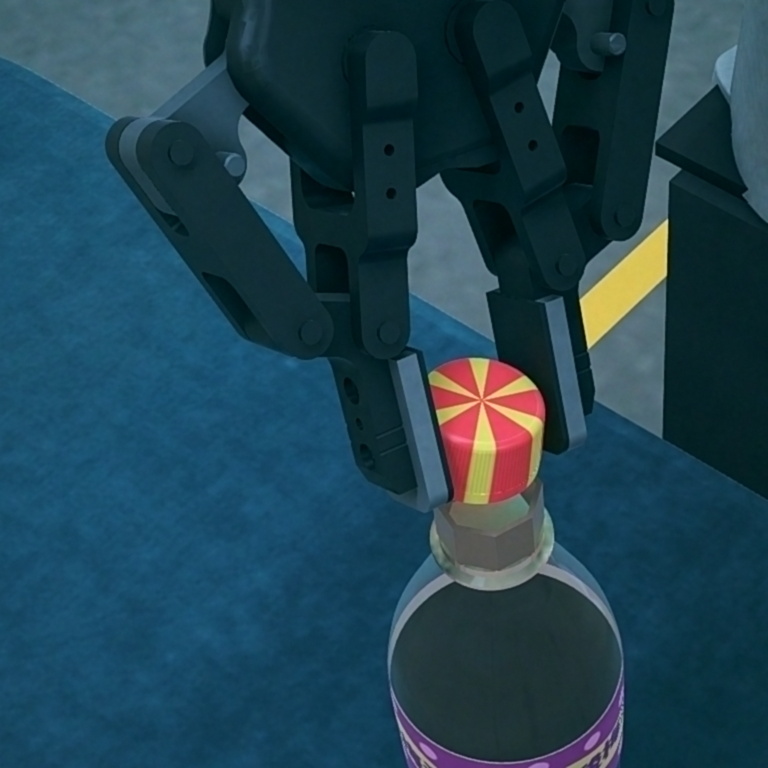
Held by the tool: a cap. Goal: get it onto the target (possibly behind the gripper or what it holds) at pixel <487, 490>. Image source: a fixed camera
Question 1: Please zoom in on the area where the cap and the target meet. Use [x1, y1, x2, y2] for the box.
[370, 360, 640, 630]
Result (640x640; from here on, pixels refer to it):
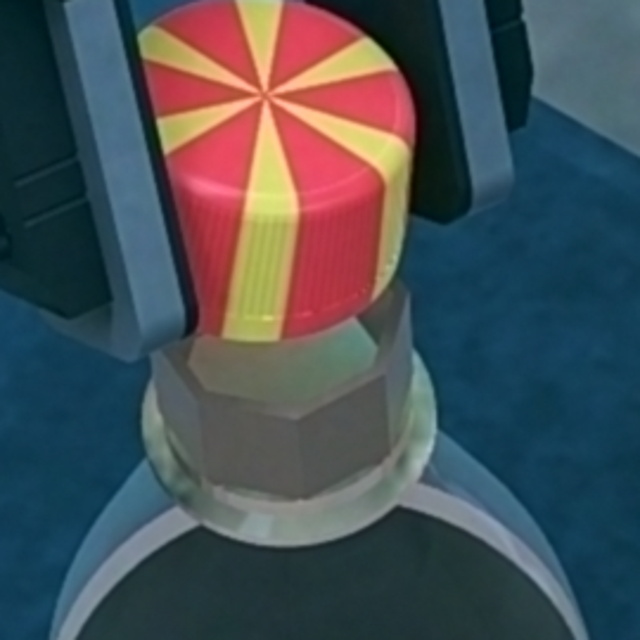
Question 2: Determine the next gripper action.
Tilt the cap's upper end 11.3° to the left and 5.1° nearer to the camera, pivoting on its bottom. Move the cap 2 mm to the right and 5 mm nearer to the camera. Then slide it straight on.
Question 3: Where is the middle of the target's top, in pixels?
(277, 310)
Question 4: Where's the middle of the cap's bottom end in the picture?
(242, 221)
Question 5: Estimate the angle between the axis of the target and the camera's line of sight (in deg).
35.2°
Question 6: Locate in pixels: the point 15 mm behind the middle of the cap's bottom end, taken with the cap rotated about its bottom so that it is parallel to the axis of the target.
(232, 128)
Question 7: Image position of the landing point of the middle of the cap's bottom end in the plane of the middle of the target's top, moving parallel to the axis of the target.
(248, 270)
